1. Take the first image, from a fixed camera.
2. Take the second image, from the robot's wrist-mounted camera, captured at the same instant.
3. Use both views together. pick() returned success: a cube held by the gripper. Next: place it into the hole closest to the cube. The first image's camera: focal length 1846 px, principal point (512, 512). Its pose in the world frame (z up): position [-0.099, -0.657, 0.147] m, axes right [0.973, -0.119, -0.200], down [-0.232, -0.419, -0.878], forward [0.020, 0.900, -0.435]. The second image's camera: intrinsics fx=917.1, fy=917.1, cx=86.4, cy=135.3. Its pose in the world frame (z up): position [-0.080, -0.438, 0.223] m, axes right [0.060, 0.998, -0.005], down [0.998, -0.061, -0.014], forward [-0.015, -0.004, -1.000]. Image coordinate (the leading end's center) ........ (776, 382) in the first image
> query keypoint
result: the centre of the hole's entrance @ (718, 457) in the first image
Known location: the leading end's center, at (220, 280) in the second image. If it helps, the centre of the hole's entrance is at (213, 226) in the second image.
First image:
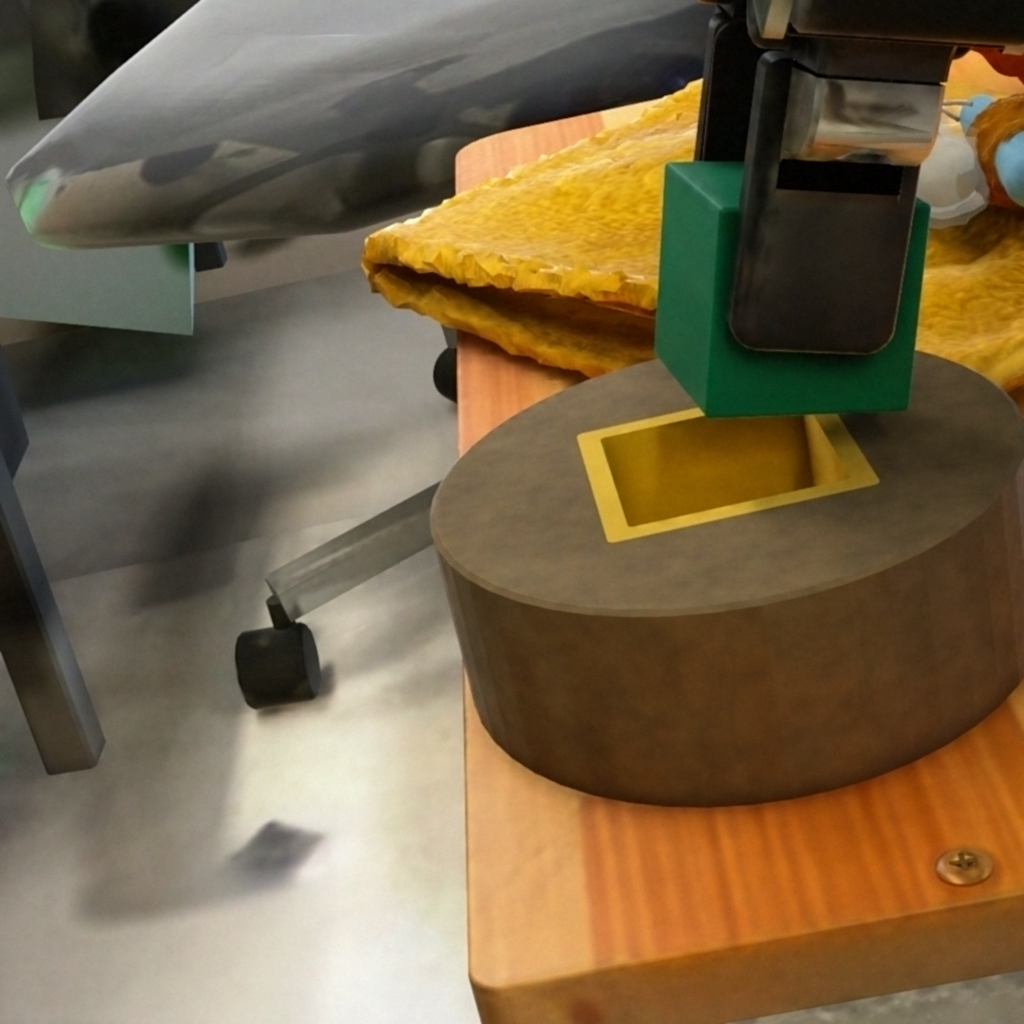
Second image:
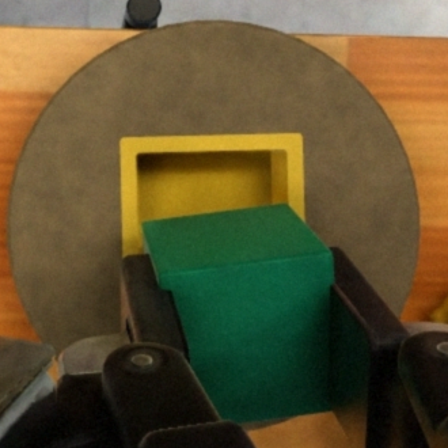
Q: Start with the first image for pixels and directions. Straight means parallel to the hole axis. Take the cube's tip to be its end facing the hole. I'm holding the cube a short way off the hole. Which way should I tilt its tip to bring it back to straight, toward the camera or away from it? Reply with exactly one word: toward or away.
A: away
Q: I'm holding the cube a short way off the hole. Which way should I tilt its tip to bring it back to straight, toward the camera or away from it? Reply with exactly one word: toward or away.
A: away
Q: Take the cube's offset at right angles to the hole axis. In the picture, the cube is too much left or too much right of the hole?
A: Too much right
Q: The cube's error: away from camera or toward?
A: Away from the camera.
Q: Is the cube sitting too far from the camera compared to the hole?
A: Yes
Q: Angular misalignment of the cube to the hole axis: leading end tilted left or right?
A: left
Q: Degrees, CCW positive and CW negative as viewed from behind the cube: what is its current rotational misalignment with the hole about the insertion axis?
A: 6°
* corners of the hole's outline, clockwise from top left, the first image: (599, 438), (800, 393), (851, 478), (628, 527)
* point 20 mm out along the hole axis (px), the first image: (697, 331)
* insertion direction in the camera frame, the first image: [0.20, 0.88, 0.44]
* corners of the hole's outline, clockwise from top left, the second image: (136, 152), (287, 149), (291, 300), (139, 304)
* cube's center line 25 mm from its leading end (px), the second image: (247, 333)
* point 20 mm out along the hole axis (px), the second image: (227, 235)
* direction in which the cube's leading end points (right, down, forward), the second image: [-0.04, -0.21, 0.98]
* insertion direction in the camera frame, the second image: [0.00, 0.01, 1.00]
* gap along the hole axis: 9.8 mm
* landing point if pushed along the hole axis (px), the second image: (214, 274)
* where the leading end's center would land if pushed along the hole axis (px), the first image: (785, 443)
